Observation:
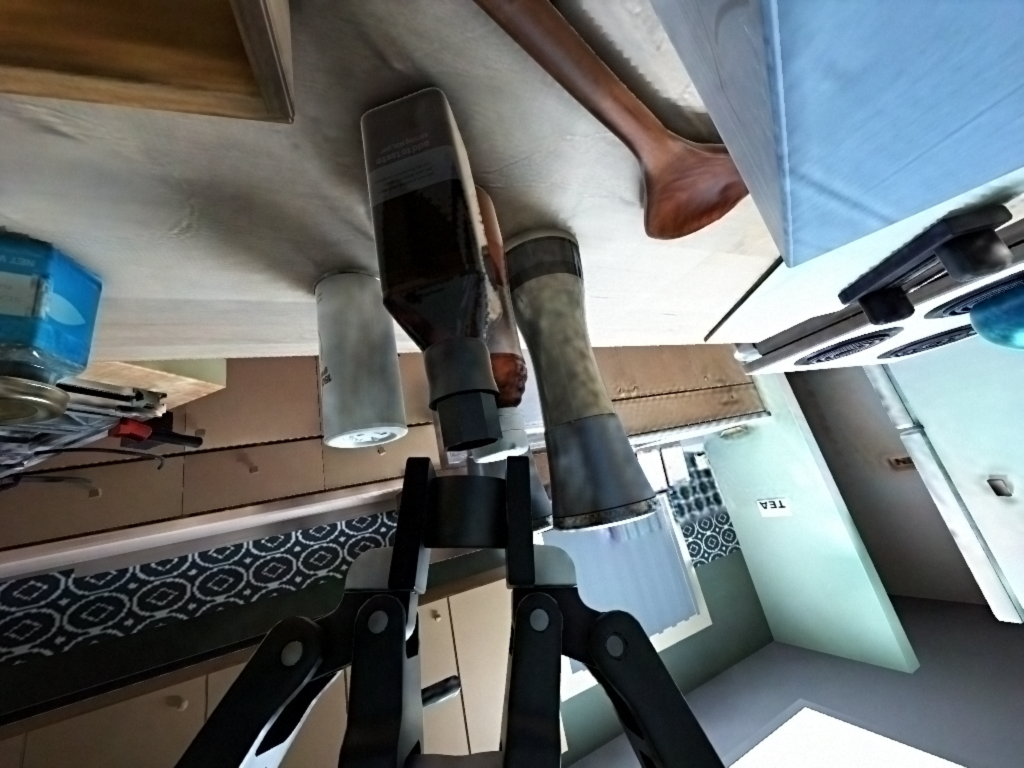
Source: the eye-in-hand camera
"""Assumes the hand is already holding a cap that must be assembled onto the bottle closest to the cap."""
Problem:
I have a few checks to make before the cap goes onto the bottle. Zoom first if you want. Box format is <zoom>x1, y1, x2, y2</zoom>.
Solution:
<zoom>370, 390, 550, 570</zoom>
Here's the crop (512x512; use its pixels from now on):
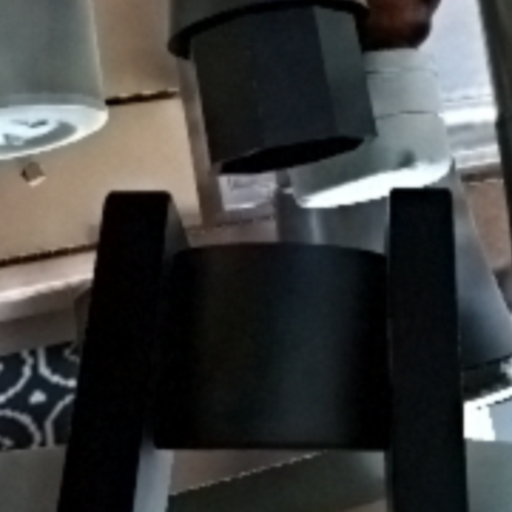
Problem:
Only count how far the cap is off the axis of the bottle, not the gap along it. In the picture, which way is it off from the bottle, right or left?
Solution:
left
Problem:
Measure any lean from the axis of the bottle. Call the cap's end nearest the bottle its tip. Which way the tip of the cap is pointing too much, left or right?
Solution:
It points too much to the right.
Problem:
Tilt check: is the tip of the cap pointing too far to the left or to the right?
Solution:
right
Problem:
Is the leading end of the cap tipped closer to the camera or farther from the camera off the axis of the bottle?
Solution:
Farther
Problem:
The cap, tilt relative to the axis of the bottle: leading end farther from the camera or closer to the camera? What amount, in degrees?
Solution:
Farther, 5°
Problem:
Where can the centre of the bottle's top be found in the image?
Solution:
(291, 156)
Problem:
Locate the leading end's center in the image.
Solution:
(285, 260)
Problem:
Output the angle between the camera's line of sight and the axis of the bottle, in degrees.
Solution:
81°
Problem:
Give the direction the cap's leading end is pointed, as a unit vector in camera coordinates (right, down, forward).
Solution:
[0.01, -0.92, 0.40]
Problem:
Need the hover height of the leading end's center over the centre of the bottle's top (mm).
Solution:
12 mm
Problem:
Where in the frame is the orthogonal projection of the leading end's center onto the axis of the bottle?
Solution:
(309, 256)
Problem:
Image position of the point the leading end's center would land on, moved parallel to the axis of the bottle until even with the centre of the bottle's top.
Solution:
(267, 158)
